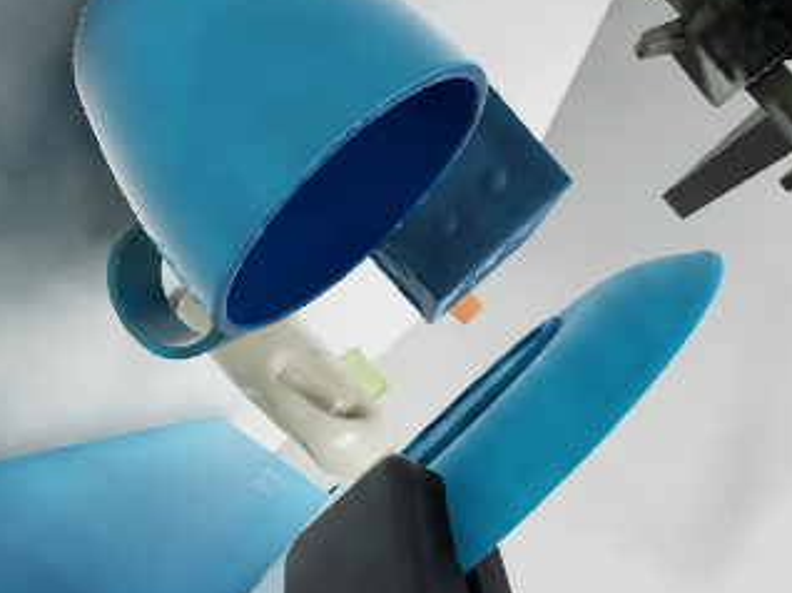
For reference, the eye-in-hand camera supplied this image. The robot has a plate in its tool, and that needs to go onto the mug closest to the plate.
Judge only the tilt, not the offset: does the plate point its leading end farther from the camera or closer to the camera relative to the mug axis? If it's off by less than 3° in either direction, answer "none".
none
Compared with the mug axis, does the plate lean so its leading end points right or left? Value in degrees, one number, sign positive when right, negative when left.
-2
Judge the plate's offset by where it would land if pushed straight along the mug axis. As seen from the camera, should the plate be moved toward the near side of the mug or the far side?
near
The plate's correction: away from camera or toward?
Toward the camera.
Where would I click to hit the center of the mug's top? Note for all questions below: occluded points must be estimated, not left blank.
[358, 217]
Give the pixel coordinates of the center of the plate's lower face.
[443, 418]
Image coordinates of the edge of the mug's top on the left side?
[230, 337]
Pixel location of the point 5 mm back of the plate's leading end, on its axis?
[463, 439]
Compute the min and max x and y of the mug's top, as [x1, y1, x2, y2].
[215, 68, 489, 337]
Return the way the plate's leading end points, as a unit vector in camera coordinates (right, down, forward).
[-0.69, -0.72, -0.02]
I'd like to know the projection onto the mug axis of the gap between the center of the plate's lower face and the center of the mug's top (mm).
34.9 mm
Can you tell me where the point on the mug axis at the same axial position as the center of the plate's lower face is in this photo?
[498, 372]
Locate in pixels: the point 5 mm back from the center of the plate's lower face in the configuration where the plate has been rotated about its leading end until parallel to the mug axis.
[462, 439]
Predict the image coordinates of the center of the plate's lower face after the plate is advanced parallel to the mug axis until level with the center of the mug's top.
[310, 272]
